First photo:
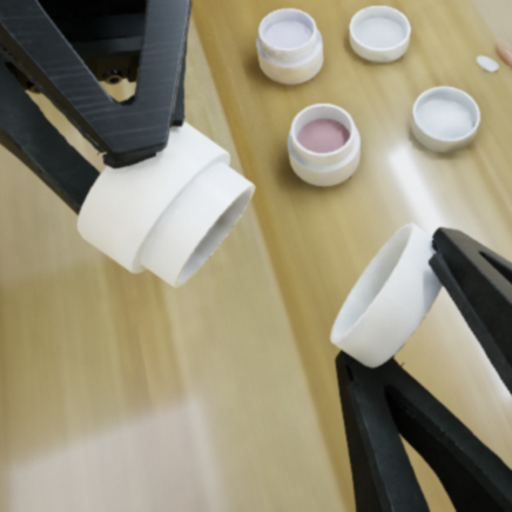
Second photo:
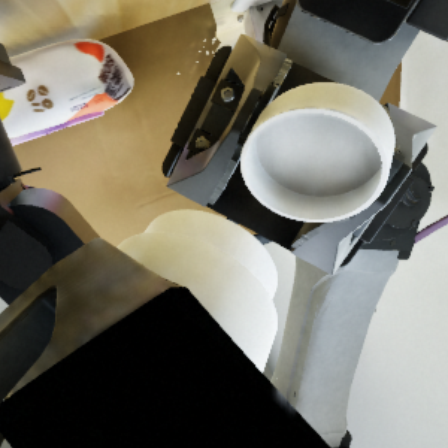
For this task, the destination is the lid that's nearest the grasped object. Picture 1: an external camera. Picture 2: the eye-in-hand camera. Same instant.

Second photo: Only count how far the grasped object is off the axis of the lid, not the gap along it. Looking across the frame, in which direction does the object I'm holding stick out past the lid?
To the left.
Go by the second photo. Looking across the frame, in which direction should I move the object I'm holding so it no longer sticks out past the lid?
To the right.
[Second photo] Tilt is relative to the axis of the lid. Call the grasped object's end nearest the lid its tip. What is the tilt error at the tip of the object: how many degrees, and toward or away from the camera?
5° away from the camera
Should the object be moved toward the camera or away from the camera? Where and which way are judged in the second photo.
toward the camera
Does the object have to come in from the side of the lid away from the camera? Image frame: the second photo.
Yes
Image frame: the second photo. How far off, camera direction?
1.5 mm too far from the camera.
